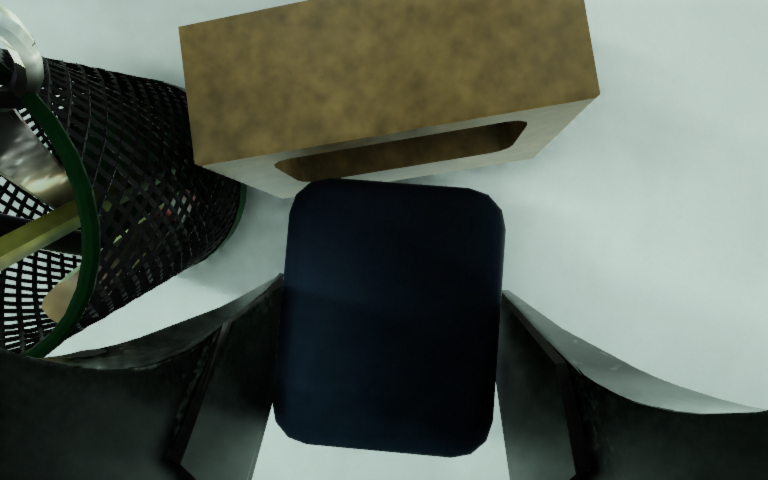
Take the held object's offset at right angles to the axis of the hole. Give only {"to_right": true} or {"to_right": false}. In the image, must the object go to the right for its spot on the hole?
{"to_right": true}
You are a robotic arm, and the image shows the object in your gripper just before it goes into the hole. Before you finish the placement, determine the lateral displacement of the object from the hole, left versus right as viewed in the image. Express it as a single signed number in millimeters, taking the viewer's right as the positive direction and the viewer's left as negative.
-1.6 mm
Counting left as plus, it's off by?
1.6 mm
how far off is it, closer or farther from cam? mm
farther, 14.8 mm
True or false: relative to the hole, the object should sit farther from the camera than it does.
False
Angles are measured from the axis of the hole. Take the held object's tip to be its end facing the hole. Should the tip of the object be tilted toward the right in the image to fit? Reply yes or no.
no
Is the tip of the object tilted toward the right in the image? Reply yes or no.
yes
